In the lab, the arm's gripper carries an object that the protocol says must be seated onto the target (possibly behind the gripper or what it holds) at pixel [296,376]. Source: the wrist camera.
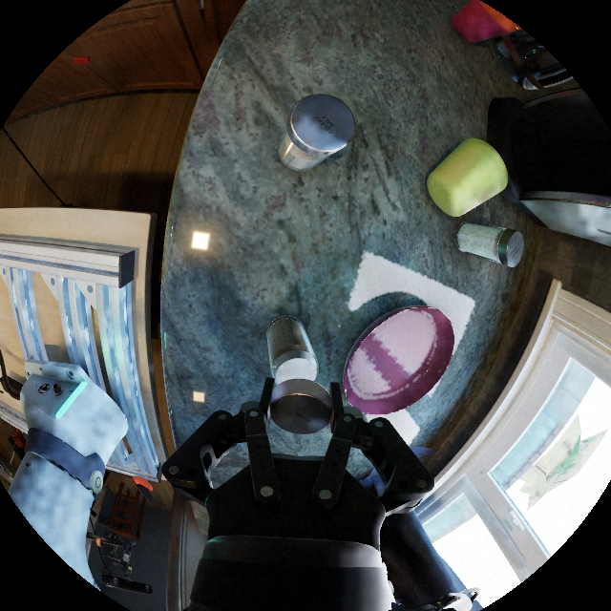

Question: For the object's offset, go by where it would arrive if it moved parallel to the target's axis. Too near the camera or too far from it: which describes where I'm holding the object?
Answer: Too near the camera.

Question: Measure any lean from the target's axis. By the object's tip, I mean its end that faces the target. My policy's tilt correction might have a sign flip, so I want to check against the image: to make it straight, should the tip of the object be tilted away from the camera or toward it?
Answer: The tip should be tilted toward the camera.

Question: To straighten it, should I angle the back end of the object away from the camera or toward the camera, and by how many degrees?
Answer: Away from the camera, 3.6 degrees

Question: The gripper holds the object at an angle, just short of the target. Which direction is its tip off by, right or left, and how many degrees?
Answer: Right, 14.9 degrees

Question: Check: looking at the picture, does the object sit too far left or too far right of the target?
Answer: Too far left
